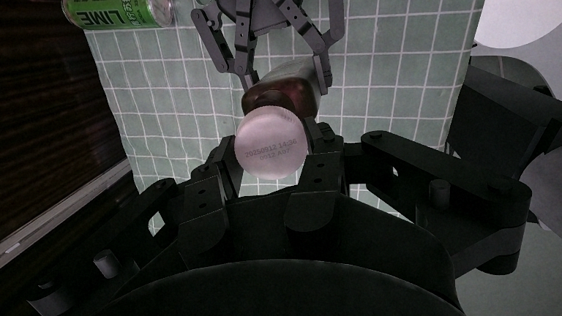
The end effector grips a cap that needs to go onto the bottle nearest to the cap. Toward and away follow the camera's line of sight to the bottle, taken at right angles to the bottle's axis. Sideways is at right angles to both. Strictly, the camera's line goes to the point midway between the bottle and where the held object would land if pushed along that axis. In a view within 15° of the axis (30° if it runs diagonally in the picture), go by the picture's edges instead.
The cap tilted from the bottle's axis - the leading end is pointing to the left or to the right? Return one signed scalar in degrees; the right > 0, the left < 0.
-13
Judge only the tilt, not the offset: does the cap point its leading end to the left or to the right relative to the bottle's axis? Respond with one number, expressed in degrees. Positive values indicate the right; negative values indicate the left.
-13
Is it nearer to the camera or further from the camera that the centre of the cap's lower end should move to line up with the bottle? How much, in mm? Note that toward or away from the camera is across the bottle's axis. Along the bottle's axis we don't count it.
Further, 6 mm
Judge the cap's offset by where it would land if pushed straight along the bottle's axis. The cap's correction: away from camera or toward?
Away from the camera.
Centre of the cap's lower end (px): [270, 138]
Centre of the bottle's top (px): [268, 122]
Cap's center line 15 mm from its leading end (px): [271, 150]
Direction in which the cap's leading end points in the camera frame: [-0.05, -0.49, 0.87]
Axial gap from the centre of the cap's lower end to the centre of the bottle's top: 32 mm
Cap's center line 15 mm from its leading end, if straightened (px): [264, 149]
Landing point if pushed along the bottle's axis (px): [281, 120]
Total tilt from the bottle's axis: 14°
